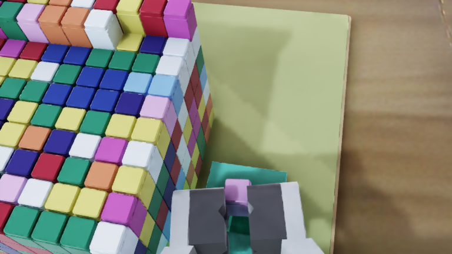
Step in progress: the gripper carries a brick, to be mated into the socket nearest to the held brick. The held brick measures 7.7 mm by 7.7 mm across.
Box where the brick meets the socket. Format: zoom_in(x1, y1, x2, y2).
zoom_in(190, 154, 290, 254)
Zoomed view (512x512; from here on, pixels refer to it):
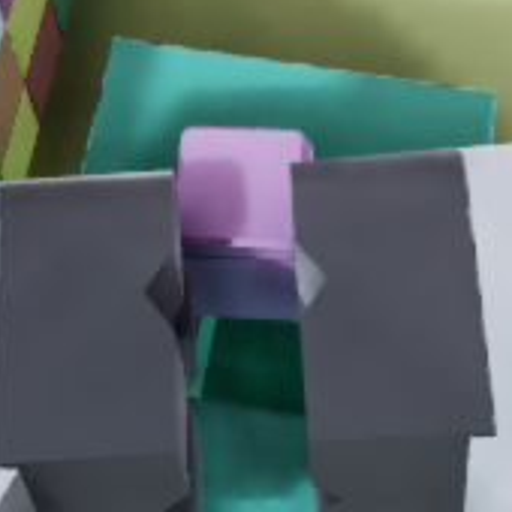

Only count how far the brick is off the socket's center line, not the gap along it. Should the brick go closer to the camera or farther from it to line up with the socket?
Closer

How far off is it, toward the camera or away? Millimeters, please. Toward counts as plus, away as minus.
-3.0 mm

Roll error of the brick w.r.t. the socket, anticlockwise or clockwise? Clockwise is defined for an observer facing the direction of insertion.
Anticlockwise

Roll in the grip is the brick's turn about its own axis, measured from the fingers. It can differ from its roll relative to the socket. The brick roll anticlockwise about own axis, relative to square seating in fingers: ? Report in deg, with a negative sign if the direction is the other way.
-7

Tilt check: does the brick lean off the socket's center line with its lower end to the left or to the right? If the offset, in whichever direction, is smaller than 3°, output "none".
none
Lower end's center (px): [251, 259]
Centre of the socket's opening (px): [262, 344]
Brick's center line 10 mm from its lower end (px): [241, 193]
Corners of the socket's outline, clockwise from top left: [210, 272], [337, 293], [316, 419], [185, 396]
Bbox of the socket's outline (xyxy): [185, 272, 337, 419]
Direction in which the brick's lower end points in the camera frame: [0.08, 0.54, 0.84]
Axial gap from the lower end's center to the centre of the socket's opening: 7.0 mm
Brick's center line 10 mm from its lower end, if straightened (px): [241, 196]
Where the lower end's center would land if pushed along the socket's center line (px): [257, 300]
